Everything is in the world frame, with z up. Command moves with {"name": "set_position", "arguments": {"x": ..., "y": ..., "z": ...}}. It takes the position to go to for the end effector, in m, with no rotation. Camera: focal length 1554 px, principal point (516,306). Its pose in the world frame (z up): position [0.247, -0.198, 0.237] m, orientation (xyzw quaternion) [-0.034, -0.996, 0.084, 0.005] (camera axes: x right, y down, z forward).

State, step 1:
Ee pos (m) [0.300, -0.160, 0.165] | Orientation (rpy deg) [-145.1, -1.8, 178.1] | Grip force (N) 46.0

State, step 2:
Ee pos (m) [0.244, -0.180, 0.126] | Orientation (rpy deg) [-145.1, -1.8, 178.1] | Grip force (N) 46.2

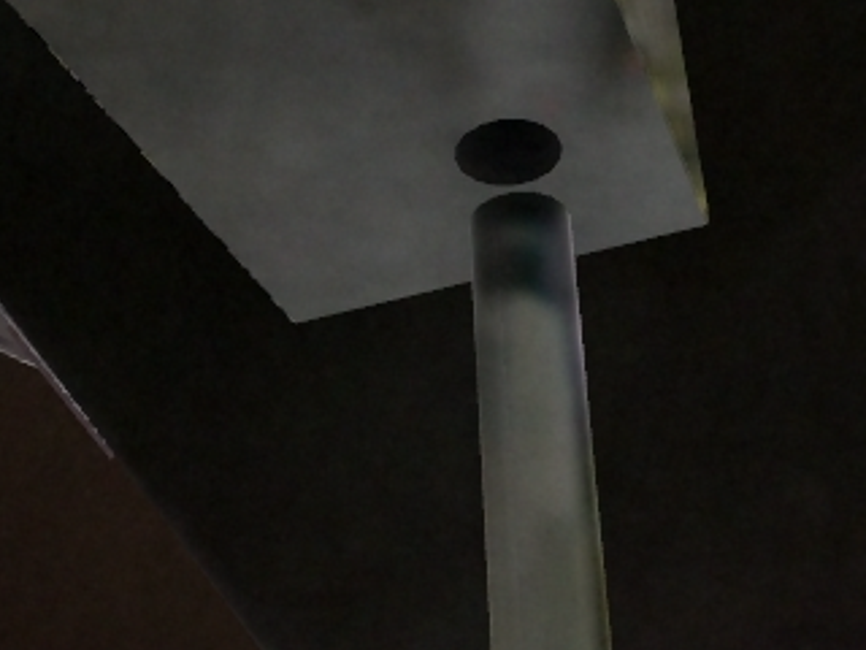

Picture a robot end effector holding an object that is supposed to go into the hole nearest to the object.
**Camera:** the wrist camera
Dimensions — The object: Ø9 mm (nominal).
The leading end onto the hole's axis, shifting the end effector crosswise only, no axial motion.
{"name": "set_position", "arguments": {"x": 0.245, "y": -0.181, "z": 0.129}}

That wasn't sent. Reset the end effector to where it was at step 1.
{"name": "set_position", "arguments": {"x": 0.300, "y": -0.160, "z": 0.165}}

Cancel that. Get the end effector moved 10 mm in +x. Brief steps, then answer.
Now at [0.244, -0.180, 0.126]
Move by [0.010, 0.000, 0.000]
x: 0.244 + 0.010 = 0.254
y: -0.180 + 0.000 = -0.180
z: 0.126 + 0.000 = 0.126
So: {"name": "set_position", "arguments": {"x": 0.254, "y": -0.180, "z": 0.126}}
